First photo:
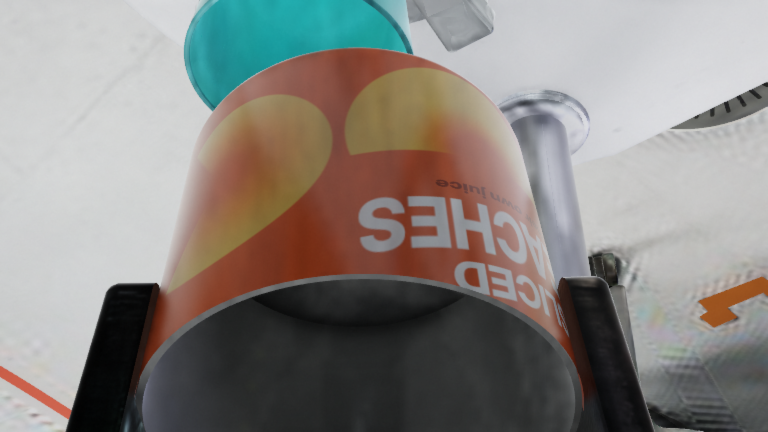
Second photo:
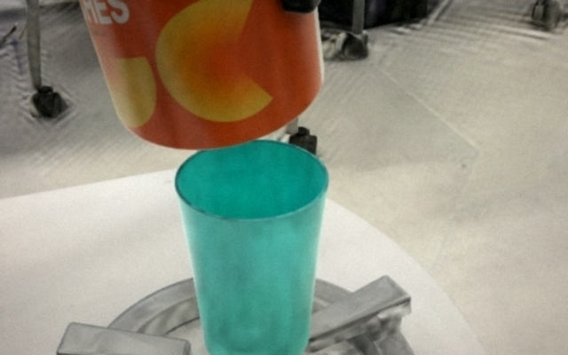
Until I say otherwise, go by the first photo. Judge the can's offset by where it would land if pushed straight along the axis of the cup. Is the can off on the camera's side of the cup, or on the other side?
the other side
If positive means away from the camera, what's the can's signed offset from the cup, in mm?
+4.7 mm
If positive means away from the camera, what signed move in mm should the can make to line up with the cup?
-4.7 mm
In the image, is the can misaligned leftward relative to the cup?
No
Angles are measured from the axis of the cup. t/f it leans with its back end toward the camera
true
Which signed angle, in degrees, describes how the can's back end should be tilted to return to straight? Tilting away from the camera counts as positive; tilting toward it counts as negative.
+12°
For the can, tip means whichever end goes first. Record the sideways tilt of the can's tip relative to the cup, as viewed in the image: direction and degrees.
Left, 2°
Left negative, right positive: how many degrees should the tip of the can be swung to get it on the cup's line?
2°
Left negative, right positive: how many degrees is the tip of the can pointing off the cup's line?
-2°
